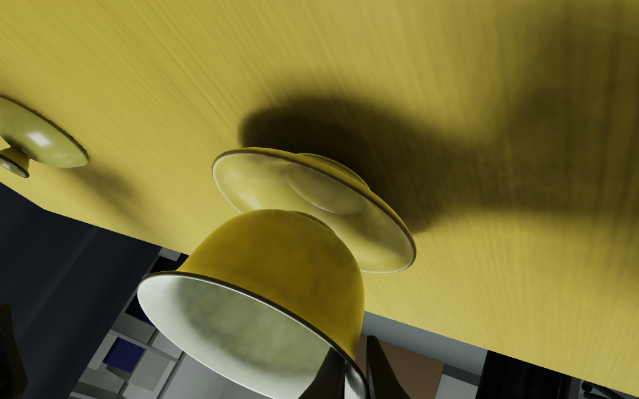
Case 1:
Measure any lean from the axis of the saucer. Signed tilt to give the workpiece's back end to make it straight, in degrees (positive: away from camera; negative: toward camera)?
+14.8°
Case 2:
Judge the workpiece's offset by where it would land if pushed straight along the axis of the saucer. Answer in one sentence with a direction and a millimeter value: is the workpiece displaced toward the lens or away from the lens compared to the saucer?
It is displaced 4.3 mm away from the lens.
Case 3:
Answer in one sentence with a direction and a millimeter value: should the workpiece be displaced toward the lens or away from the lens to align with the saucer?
It should be displaced 4.3 mm toward the lens.
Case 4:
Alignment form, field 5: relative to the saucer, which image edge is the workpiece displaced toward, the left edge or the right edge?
Right edge
